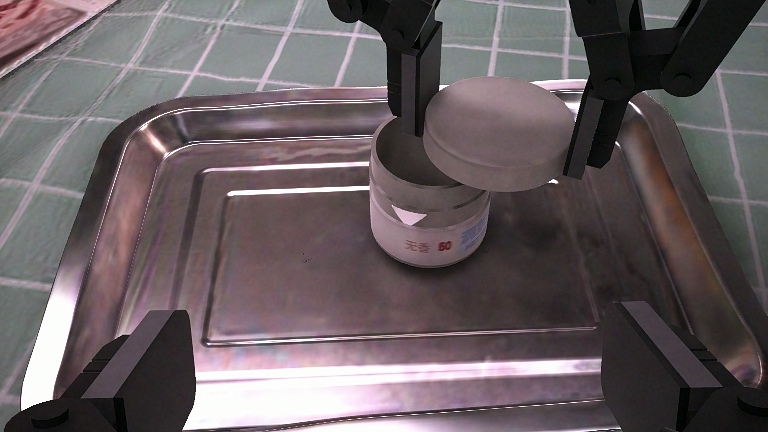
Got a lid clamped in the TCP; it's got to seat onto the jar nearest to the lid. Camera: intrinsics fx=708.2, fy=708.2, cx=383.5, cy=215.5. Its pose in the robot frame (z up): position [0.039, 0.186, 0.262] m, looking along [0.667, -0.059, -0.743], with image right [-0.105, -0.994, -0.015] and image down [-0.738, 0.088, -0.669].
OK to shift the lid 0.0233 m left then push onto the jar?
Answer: Not yet. Swing the lid's back end 3° towards the camera, pivoting on its bottom. Then make that move, and guide it straight on.
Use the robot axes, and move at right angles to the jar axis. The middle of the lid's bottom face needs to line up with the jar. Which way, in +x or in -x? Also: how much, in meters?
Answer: +x, 0.0065 m
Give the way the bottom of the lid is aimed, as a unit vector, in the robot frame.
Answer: [-0.05, 0.03, -1.00]
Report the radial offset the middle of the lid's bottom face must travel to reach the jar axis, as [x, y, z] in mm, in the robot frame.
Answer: [6.5, 22.4, 0.0]
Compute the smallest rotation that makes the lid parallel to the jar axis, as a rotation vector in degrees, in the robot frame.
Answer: [-2, -3, 0]
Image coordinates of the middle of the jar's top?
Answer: (432, 145)
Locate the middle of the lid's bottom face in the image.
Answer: (496, 142)
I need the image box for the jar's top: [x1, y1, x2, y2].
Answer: [370, 106, 494, 190]
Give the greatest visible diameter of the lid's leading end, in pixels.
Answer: 147 px
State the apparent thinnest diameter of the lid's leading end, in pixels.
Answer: 91 px
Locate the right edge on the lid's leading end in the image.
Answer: (570, 149)
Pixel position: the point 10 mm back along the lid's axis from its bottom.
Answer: (499, 120)
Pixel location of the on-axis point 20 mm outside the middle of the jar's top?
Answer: (434, 103)
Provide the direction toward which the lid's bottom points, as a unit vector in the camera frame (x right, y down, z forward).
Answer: [-0.01, 0.71, 0.70]
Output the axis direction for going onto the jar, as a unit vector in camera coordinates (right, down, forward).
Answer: [0.01, 0.67, 0.74]
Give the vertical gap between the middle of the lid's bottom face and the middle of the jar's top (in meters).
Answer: 0.0047 m
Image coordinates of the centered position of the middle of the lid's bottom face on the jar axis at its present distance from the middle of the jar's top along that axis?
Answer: (432, 136)
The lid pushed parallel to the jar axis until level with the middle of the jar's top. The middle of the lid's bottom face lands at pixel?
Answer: (494, 152)
